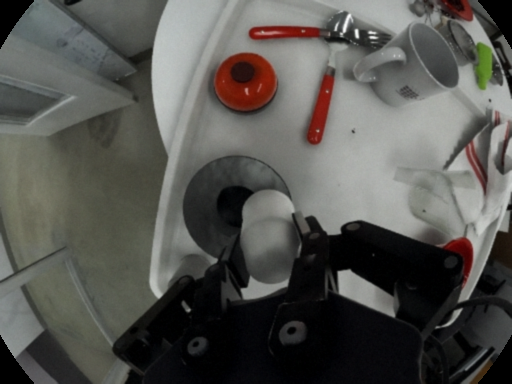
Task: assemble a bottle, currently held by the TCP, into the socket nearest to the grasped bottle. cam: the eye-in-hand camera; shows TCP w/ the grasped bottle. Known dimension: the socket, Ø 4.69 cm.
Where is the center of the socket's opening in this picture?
(236, 212)

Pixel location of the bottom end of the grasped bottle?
(268, 213)

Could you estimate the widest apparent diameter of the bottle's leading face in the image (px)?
52 px

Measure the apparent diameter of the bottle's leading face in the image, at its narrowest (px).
47 px

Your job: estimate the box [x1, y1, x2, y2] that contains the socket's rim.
[209, 185, 263, 238]

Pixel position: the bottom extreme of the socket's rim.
(236, 238)

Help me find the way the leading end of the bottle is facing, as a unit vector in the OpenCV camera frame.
[0.03, -0.33, 0.94]

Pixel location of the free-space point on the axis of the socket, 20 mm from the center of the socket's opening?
(233, 219)

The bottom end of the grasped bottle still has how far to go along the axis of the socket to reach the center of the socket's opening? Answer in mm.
Unclear at this size: roughly 0 to 14 mm. A closer look would settle it.

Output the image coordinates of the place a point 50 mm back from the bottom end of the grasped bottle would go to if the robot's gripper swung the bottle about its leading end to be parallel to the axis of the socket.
(272, 234)

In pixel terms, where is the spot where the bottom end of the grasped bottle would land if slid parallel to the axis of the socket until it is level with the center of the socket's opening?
(268, 212)

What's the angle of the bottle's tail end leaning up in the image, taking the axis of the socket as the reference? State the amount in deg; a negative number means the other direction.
-11.2

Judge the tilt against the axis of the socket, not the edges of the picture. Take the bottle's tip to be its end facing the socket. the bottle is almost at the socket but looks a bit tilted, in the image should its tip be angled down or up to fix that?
its tip should be angled down.

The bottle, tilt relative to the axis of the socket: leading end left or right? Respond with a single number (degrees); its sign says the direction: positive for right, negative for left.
1.3

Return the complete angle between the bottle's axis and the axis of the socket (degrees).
11.3 degrees
